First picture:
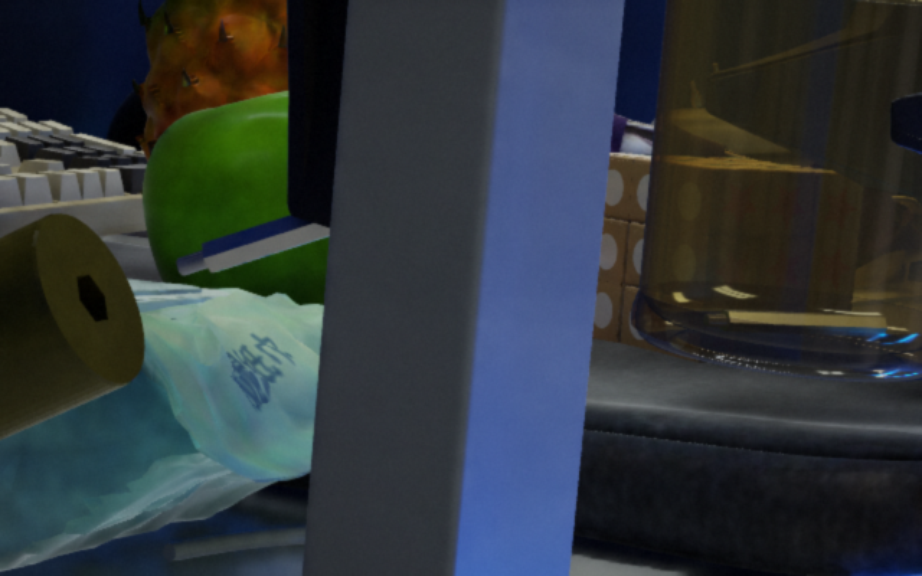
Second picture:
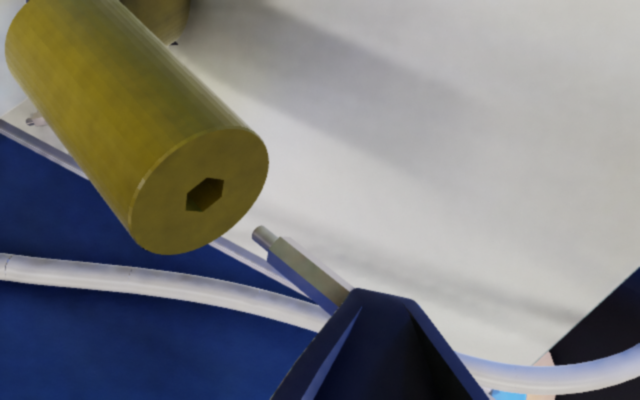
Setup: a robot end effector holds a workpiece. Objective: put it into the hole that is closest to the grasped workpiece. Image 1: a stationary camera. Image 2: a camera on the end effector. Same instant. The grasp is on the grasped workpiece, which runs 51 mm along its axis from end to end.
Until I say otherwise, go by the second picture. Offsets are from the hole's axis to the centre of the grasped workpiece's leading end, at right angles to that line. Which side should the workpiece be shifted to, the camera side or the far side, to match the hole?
The far side, 2 mm.
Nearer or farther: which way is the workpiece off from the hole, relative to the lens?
Nearer
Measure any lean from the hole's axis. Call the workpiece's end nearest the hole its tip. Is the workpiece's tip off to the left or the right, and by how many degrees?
The left, 7°
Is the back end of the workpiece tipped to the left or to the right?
right
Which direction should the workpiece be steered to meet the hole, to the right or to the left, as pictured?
It should be steered to the left.
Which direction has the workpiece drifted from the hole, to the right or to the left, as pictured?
It has drifted to the right.
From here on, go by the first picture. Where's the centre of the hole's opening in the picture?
(92, 298)
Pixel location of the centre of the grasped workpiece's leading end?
(179, 267)
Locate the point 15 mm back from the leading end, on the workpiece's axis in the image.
(267, 239)
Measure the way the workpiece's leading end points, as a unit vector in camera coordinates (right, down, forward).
[-0.93, 0.29, 0.22]
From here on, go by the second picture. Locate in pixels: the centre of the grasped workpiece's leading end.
(257, 232)
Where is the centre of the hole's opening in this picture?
(204, 195)
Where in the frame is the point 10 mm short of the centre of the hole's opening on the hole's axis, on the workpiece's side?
(235, 230)
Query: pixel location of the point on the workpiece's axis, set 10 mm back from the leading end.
(299, 266)
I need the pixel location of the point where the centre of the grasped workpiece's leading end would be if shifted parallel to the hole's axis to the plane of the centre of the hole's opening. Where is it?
(210, 180)
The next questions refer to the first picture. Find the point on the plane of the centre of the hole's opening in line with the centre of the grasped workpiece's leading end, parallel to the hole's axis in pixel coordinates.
(103, 301)
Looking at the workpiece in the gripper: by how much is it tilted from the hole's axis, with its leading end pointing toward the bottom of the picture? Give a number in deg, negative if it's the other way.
-6
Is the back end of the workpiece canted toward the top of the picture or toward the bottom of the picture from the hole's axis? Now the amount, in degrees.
down, 6°
